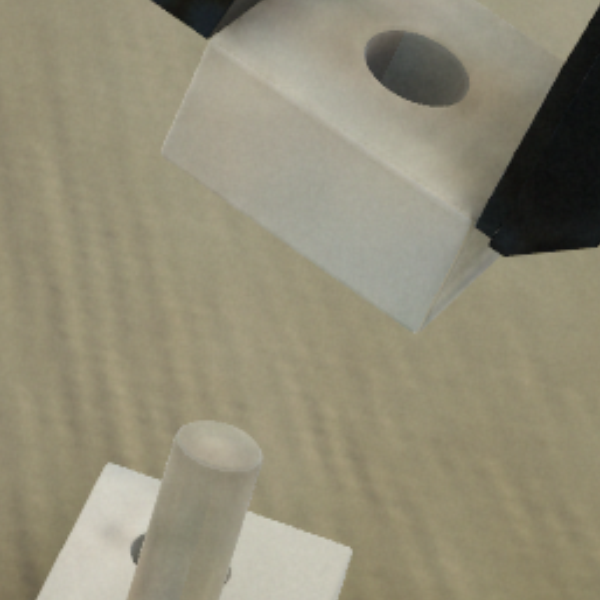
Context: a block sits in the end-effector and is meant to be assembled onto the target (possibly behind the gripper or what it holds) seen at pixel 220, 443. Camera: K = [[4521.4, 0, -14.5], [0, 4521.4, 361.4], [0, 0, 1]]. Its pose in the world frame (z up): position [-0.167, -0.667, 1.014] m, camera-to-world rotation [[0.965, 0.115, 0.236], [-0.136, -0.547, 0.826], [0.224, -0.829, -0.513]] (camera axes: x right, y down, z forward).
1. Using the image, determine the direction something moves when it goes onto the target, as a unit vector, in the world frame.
[0.00, 0.00, -1.00]

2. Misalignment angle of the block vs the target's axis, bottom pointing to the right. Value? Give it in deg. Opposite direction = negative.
-7

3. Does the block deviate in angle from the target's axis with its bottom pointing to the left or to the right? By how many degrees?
left, 7 deg

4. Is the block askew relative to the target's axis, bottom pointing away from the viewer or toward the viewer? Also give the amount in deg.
away, 10 deg

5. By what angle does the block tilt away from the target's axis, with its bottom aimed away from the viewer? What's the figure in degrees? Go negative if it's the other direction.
10

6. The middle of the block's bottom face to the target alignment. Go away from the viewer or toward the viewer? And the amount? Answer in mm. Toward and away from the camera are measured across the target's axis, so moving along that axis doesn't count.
away, 6 mm

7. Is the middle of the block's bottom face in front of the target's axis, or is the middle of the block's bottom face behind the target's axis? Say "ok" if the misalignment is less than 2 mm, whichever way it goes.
in front

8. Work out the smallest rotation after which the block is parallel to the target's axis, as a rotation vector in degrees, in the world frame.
[-12, -3, 0]

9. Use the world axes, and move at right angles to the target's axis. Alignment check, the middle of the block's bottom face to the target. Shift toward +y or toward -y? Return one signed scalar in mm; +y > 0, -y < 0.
8

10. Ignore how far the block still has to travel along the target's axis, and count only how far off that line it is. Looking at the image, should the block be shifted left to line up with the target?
Yes

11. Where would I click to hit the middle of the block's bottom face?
[360, 182]

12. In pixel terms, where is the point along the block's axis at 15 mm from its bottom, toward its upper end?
[416, 66]

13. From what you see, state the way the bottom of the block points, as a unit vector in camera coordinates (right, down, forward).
[-0.30, 0.69, 0.66]

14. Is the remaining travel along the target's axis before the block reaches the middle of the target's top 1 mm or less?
no

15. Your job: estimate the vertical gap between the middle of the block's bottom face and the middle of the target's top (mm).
36 mm

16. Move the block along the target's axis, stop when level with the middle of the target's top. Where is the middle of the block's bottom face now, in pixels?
[263, 490]

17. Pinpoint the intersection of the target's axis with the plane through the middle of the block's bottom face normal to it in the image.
[314, 137]

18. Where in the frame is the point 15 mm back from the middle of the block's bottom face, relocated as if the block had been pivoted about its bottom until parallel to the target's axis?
[402, 46]
